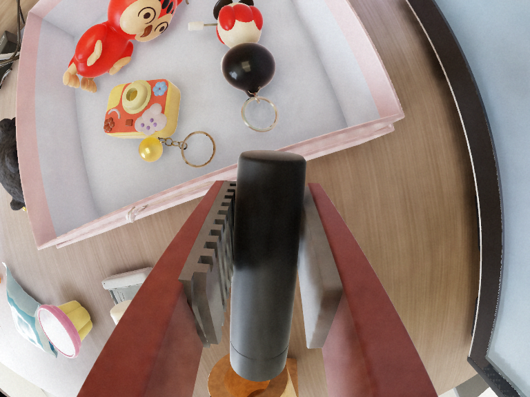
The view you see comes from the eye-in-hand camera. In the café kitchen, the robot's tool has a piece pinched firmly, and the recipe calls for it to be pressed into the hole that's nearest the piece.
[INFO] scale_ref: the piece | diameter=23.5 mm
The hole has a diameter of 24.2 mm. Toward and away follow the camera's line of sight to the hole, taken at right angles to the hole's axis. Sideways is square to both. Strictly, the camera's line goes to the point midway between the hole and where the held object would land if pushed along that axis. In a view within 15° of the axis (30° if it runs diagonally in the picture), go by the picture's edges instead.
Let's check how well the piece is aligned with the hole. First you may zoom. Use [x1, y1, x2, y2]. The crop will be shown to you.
[110, 147, 360, 397]
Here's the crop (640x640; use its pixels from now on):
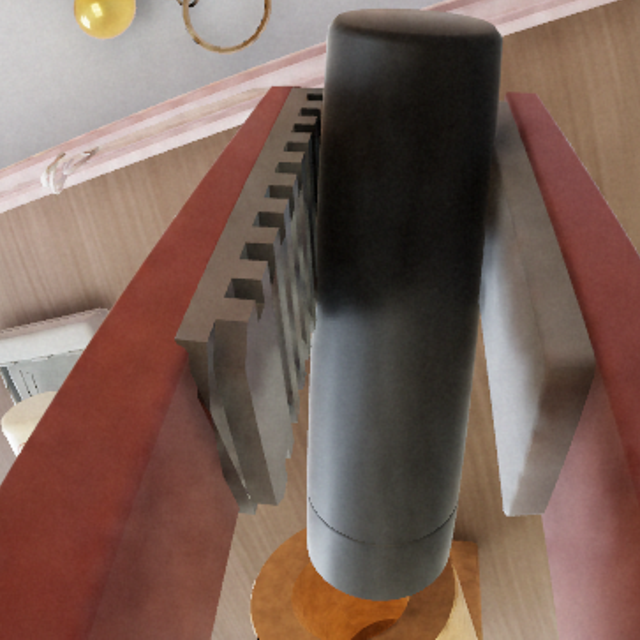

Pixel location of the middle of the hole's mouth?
[349, 591]

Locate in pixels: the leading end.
[378, 544]

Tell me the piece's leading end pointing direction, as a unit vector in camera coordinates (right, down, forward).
[-0.06, 0.94, 0.33]

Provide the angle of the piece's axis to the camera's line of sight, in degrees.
32

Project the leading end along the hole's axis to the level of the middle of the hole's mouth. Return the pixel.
[405, 601]

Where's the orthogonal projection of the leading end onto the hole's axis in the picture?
[317, 534]

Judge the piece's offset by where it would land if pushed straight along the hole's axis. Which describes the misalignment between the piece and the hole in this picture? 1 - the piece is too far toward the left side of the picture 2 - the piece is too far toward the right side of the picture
2

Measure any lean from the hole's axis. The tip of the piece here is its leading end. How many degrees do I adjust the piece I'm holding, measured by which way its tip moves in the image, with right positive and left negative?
13°

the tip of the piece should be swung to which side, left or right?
right

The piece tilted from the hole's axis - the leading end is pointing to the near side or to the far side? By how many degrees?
7° to the far side

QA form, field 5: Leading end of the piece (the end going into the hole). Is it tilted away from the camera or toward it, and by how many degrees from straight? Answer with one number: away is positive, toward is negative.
7°

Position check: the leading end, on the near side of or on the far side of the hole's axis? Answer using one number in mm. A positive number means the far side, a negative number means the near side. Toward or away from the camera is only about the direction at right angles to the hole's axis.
-7.5

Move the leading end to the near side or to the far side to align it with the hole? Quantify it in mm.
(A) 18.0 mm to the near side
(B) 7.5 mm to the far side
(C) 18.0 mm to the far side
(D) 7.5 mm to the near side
B
